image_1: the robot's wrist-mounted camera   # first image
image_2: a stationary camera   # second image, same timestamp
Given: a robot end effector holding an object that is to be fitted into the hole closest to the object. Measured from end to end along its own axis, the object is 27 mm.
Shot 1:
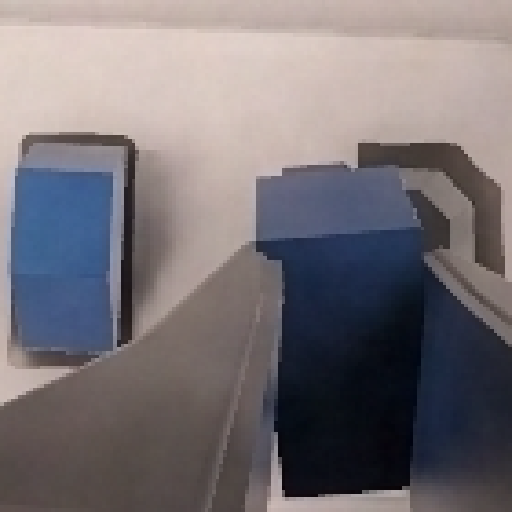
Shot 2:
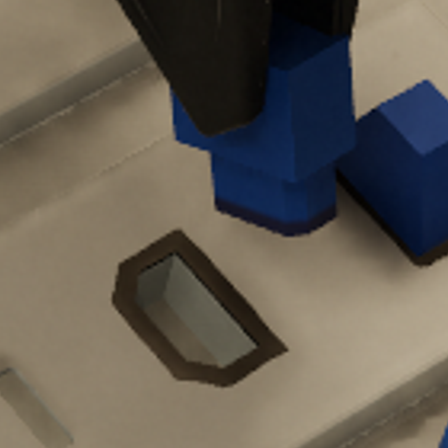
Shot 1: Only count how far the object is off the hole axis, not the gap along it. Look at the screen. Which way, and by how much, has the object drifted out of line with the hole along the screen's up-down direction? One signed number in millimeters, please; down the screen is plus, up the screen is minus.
+1.3 mm
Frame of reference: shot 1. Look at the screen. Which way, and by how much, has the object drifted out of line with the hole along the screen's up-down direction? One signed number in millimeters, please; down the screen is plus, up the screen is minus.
+1.3 mm
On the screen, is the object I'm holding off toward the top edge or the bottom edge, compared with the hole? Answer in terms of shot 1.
bottom
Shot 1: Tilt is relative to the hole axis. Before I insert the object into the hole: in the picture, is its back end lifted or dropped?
Dropped
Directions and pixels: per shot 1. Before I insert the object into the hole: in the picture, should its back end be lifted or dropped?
Lifted
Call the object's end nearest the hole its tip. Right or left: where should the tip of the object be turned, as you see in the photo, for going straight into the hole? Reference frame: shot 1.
left
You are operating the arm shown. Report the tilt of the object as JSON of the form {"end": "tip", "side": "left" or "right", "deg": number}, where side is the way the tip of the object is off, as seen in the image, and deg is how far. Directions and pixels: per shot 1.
{"end": "tip", "side": "right", "deg": 5}
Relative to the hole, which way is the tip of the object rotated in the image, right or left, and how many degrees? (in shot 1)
Right, 5 degrees
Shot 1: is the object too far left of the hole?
yes
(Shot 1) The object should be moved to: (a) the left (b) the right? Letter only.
b
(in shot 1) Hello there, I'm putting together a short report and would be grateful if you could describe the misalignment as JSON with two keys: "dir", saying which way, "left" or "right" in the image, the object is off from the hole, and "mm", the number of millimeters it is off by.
{"dir": "left", "mm": 12.4}
